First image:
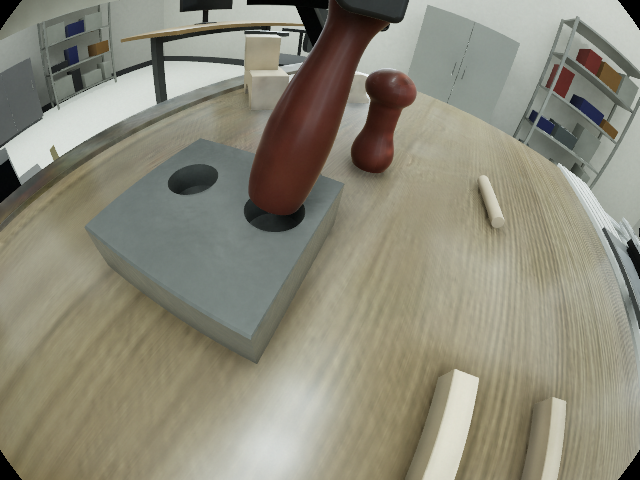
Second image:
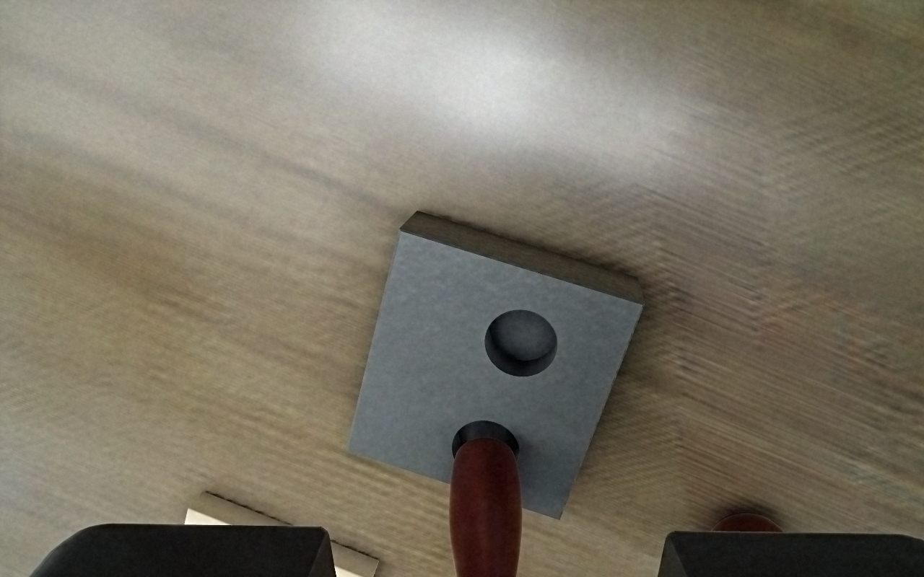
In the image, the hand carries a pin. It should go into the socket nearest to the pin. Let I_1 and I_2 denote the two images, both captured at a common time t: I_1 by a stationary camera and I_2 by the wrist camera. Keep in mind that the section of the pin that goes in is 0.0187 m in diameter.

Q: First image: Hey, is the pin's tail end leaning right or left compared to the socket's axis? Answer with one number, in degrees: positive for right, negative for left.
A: 16

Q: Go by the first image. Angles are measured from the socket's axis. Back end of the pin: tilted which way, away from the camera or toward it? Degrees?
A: Away from the camera, 4°

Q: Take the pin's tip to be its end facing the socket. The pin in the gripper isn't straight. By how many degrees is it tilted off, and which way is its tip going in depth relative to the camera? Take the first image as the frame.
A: 4°, tip toward the camera
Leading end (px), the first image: (273, 198)
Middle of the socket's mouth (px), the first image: (274, 209)
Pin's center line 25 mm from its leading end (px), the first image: (304, 124)
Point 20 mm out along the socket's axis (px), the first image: (277, 153)
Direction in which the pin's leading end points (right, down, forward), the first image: [-0.40, 0.69, 0.61]
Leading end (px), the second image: (484, 457)
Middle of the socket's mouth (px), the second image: (485, 450)
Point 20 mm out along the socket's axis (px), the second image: (475, 492)
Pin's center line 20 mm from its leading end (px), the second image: (485, 516)
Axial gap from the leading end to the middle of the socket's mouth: 4.1 mm
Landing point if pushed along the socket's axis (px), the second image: (486, 449)
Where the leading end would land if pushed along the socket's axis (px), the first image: (273, 208)
